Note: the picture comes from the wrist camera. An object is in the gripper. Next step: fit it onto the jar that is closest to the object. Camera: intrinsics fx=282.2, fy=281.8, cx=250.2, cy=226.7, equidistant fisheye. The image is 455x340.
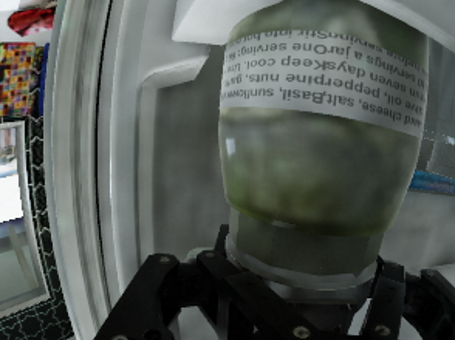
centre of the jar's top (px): [303, 238]
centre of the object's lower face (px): [303, 245]
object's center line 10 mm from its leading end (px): [299, 263]
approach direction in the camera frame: [0.10, -0.93, -0.36]
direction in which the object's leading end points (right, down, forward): [0.10, -0.92, -0.37]
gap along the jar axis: 6 mm
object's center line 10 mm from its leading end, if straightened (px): [299, 263]
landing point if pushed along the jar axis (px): [305, 233]
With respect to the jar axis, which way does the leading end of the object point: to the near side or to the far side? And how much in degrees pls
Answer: near side, 1 deg
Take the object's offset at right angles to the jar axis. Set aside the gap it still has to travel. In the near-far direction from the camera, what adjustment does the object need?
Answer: Move it nearer the camera.
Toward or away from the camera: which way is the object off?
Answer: Away from the camera
